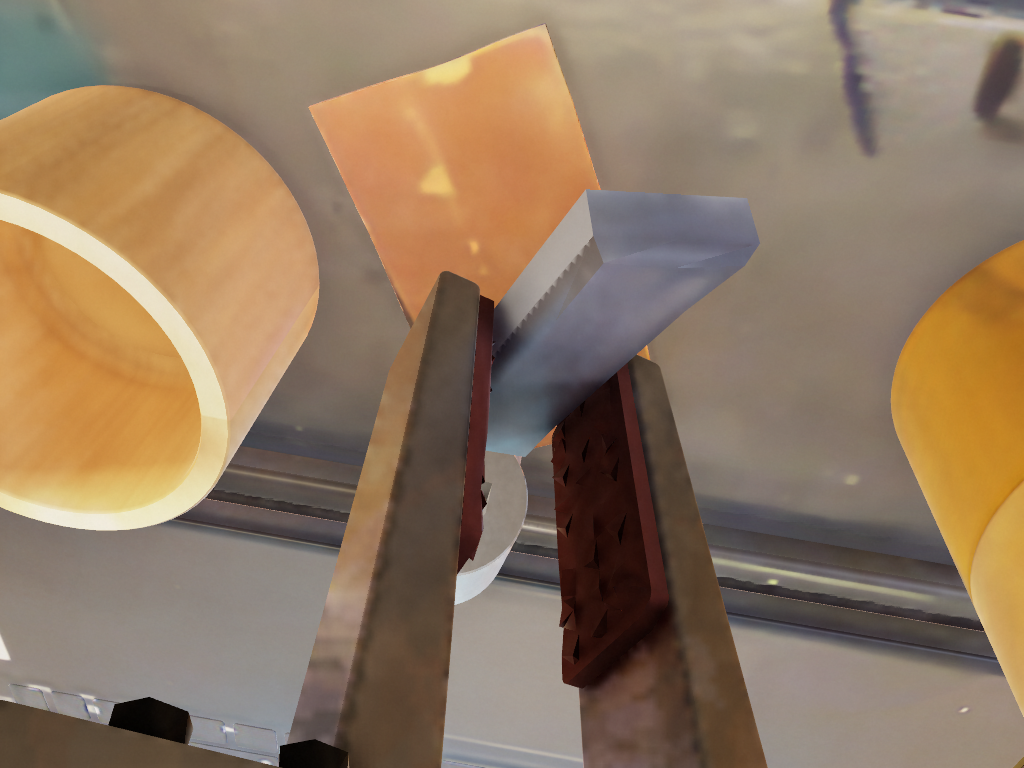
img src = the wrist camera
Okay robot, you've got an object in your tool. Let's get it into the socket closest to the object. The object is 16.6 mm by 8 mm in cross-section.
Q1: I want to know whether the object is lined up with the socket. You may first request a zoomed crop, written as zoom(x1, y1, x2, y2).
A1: zoom(170, 180, 730, 740)
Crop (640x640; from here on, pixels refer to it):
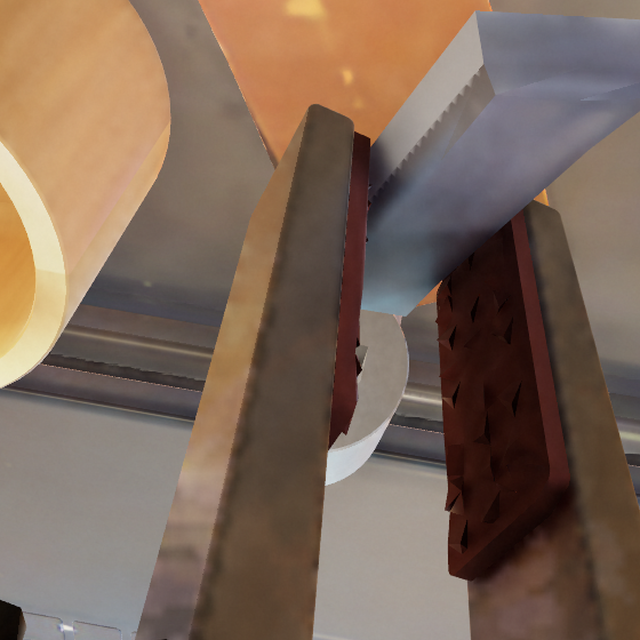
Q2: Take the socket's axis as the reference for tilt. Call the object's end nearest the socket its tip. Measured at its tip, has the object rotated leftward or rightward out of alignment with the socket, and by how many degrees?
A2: Leftward, 17.0°
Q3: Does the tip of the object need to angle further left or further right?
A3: Further right
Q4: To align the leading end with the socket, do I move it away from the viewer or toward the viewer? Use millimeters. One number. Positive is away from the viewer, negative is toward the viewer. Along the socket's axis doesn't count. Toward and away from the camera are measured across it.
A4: 7.0
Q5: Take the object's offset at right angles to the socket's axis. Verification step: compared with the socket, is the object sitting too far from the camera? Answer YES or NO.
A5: NO
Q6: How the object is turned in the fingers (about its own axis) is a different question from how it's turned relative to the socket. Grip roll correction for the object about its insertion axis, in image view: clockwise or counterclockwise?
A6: clockwise
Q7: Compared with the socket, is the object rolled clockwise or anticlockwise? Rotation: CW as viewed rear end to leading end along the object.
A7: anticlockwise
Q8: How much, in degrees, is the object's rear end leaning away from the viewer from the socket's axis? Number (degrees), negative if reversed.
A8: 8.4
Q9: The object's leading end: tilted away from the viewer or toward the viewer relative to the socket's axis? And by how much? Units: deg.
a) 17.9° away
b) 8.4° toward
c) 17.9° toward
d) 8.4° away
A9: b
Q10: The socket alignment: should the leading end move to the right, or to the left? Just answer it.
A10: left
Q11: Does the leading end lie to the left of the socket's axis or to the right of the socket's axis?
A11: right
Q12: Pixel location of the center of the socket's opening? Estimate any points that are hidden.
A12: [316, 358]
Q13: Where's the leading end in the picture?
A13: [351, 287]
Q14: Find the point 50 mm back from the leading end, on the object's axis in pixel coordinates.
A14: [578, 48]
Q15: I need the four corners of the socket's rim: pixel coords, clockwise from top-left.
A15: [276, 324], [368, 346], [357, 393], [263, 370]
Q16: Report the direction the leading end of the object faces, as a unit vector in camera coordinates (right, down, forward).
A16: [-0.43, 0.46, 0.77]
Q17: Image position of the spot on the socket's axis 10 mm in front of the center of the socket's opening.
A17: [320, 341]
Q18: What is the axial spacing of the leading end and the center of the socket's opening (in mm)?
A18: 54.9 mm
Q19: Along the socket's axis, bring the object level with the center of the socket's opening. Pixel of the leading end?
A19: [324, 397]
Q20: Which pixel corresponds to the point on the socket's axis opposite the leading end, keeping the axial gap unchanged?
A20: [339, 235]
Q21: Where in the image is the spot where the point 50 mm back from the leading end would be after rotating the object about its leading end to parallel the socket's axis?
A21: [406, 57]
